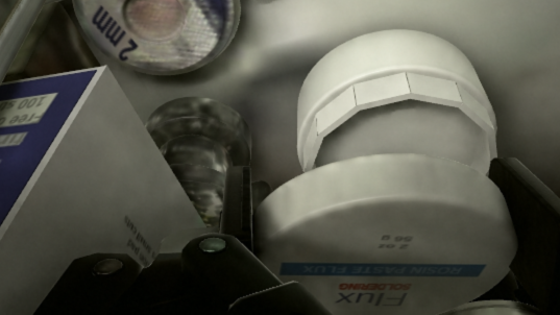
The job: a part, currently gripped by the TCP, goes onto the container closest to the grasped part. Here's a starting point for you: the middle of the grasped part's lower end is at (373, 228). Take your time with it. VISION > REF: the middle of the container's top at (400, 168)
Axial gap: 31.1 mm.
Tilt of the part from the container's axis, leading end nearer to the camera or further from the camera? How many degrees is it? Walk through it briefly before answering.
If it were straight, the part would be seen about 51° from end-on
It's seen about 60° from end-on
Its rear end leans 60 - 51 = 9° further from the camera, so its leading end points nearer to the camera
Answer: nearer, 9°

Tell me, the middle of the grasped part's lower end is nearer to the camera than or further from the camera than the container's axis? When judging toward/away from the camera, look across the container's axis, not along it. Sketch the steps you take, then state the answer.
Leading end at (373, 228), container at (400, 168)
Gap along the axis ≈ 31.1 mm
Pushed straight on, it lands at (360, 144)
Its miss has a component of 30.8 px nearer to the camera
Scale that way ≈ 2.4 px/mm
Offset = 30.8 / 2.4 = 12.8 mm
Answer: nearer

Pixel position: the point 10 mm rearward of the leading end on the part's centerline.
(379, 264)

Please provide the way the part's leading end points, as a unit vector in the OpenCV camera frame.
[-0.03, -0.76, 0.65]

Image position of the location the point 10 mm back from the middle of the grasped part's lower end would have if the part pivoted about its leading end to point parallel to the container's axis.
(378, 261)
